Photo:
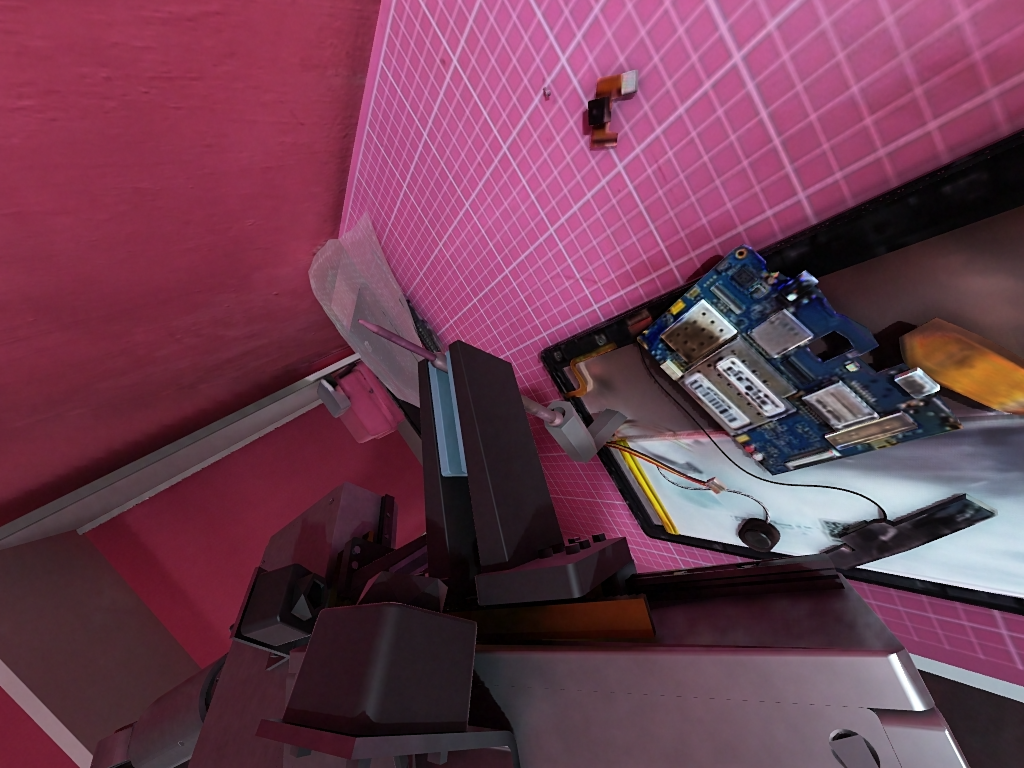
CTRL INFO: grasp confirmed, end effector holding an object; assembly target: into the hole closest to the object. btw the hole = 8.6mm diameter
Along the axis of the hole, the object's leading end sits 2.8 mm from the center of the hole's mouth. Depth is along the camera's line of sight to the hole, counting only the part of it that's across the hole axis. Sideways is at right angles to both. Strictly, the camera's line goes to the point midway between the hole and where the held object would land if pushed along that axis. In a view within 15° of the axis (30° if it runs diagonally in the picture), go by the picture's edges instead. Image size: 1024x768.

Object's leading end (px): [557, 419]
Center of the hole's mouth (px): [557, 414]
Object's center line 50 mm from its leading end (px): [496, 389]
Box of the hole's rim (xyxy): [549, 406, 565, 421]
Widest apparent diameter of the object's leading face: 15 px
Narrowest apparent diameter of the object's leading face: 13 px
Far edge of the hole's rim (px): [553, 408]
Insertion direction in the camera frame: [0.44, 0.55, 0.71]
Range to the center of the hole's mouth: 17.9 cm
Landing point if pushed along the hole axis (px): [558, 422]
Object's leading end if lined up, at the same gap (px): [555, 411]
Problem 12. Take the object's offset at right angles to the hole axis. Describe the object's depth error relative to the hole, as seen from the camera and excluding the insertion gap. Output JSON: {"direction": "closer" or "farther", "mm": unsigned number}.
{"direction": "closer", "mm": 4.8}
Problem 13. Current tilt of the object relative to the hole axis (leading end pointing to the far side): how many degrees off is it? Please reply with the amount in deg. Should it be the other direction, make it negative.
7
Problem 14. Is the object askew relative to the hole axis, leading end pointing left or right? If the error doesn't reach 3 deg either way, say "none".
Right
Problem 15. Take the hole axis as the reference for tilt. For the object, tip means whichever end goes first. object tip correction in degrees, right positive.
-14
